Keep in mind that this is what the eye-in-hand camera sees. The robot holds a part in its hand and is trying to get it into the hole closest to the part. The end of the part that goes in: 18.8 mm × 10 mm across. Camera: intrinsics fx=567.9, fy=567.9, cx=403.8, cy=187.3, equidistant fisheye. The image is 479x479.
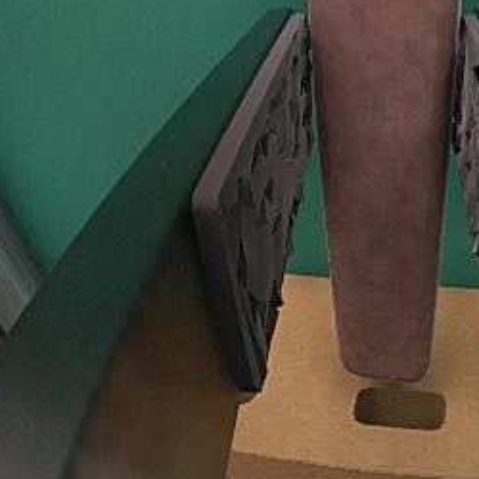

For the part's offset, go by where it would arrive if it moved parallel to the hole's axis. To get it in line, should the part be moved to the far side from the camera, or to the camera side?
To the camera side, 3.0 mm.

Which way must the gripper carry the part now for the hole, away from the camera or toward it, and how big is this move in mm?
Toward the camera, 3.0 mm.

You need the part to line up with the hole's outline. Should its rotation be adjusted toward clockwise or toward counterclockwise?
It should be adjusted toward counterclockwise.

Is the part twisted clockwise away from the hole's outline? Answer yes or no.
Yes

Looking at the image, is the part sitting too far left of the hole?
Yes

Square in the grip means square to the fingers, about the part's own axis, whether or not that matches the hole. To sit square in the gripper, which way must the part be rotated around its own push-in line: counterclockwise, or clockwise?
It must be rotated counterclockwise, by 12 degrees.

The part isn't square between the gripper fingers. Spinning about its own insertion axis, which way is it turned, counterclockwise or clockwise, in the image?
clockwise

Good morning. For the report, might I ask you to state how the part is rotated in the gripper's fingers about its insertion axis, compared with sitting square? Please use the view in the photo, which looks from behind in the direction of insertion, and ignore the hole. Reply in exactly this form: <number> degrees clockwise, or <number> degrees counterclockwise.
12 degrees clockwise

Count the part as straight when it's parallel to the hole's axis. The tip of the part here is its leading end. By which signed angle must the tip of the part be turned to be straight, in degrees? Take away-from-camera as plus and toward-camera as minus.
+2°

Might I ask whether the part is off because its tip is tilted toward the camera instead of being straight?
Yes

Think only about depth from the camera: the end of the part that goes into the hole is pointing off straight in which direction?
Toward the camera
